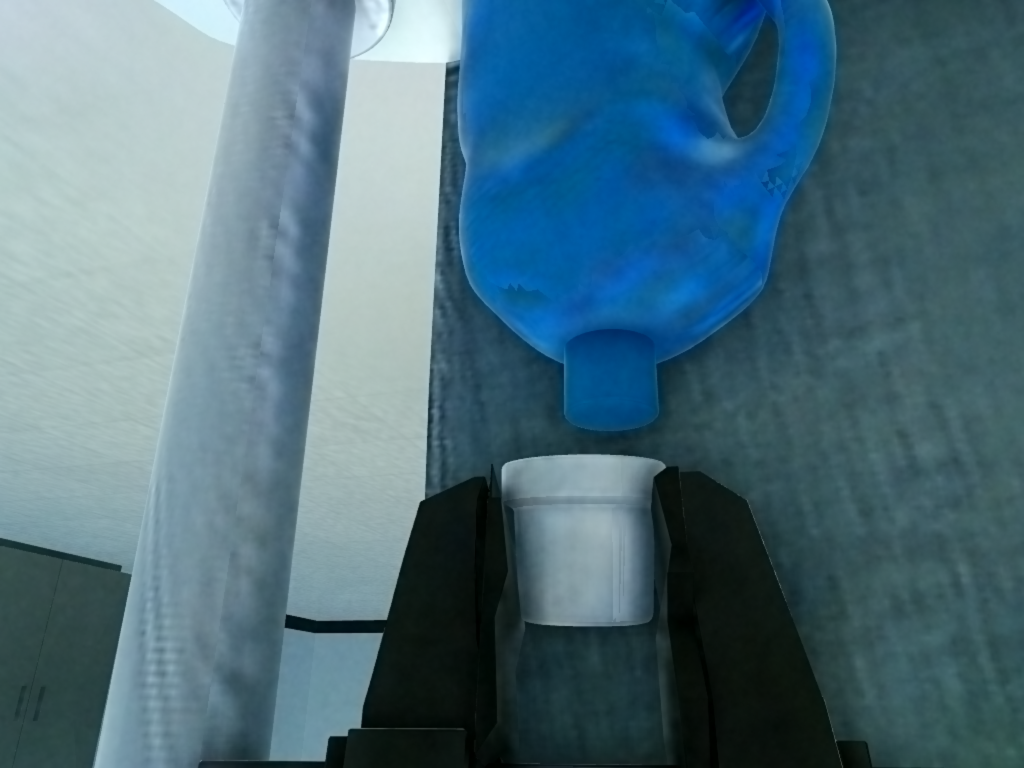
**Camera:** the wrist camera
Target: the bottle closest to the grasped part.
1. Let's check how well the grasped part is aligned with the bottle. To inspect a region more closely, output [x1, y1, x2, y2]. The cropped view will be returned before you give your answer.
[400, 350, 720, 670]
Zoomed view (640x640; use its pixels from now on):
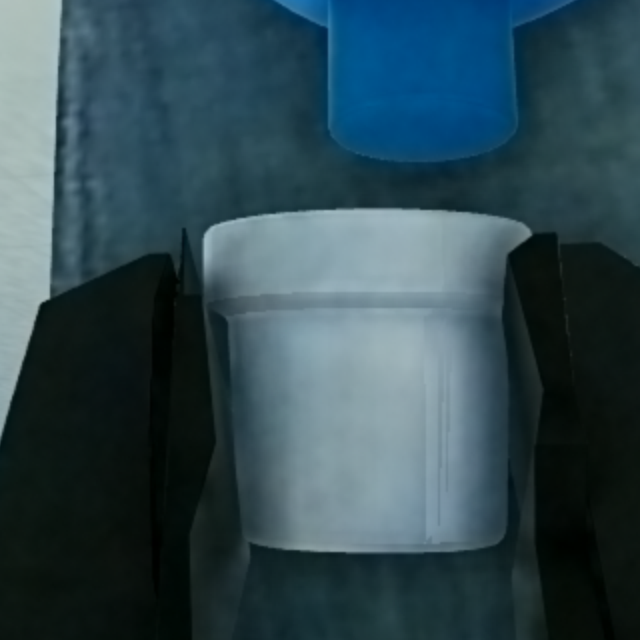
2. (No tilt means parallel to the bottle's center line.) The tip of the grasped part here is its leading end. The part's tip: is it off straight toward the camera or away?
Toward, by 10°.
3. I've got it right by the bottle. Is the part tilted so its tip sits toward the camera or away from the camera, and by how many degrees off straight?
Tip toward the camera, 10°
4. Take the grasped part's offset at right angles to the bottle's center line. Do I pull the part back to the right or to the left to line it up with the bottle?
right
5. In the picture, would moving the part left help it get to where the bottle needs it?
No
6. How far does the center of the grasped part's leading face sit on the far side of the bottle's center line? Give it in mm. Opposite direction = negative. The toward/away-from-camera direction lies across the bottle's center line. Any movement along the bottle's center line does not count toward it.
-4
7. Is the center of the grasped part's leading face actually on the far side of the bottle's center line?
No
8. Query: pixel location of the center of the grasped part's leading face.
[366, 230]
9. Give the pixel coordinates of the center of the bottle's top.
[422, 132]
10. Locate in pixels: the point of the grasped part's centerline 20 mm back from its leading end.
[371, 493]
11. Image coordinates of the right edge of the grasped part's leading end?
[531, 228]
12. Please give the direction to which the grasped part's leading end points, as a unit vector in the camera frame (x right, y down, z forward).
[0.00, -0.97, 0.23]
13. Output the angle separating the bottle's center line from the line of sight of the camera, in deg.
70°
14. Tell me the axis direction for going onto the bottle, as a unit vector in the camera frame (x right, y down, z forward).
[0.02, -0.92, 0.39]
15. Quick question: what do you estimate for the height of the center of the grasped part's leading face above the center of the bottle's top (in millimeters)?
9 mm
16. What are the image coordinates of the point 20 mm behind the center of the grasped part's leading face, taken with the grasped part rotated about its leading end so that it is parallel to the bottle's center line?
[369, 491]
